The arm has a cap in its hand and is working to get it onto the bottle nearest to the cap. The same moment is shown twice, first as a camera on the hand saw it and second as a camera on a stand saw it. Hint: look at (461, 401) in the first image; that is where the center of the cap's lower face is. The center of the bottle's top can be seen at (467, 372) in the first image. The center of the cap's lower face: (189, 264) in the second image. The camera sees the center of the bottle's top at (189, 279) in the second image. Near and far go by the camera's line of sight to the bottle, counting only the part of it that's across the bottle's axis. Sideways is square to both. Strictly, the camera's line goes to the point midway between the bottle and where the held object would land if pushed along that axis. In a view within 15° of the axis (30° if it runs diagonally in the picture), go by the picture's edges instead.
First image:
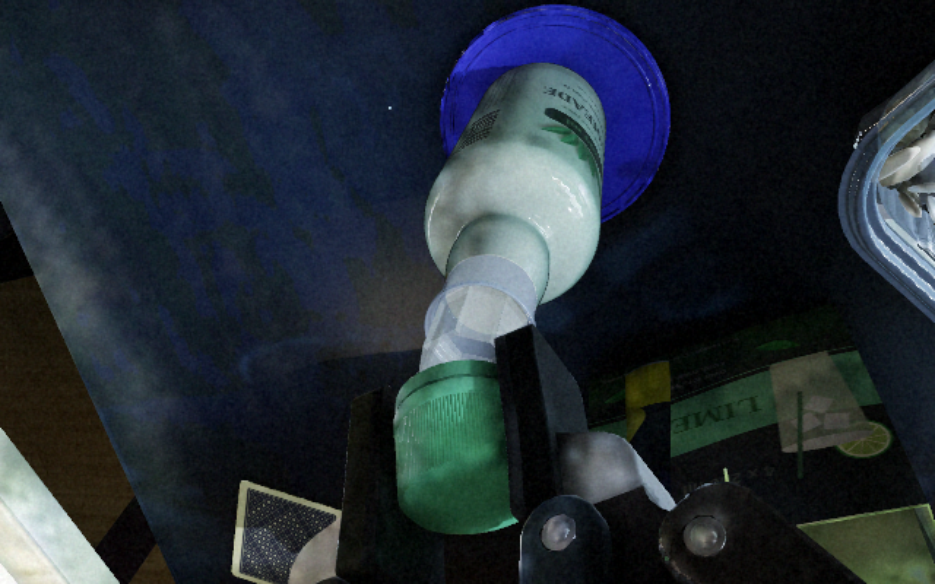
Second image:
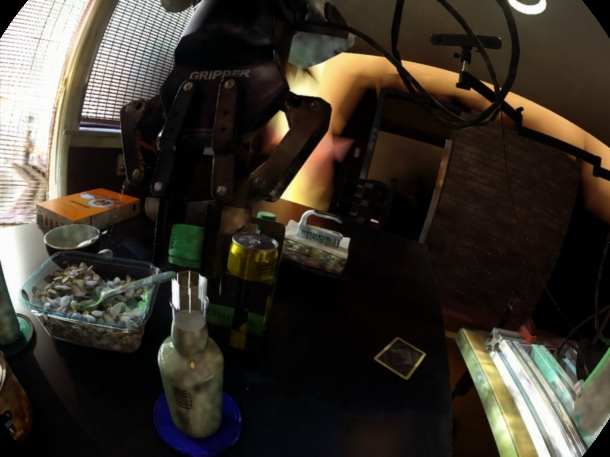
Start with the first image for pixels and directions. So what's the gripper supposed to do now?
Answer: Tilt the cap's rear end 18° left and 11° closer to the camera, pivoting on its leading end. Then guide it straight on.
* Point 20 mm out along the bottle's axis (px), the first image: (447, 439)
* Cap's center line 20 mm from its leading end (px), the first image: (472, 496)
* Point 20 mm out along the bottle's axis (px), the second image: (191, 247)
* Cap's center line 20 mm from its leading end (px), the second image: (194, 228)
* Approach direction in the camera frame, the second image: [-0.22, 0.94, 0.25]
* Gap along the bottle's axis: 9.1 mm
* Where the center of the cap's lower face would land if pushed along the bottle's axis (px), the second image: (188, 278)
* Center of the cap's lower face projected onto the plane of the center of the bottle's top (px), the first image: (470, 372)
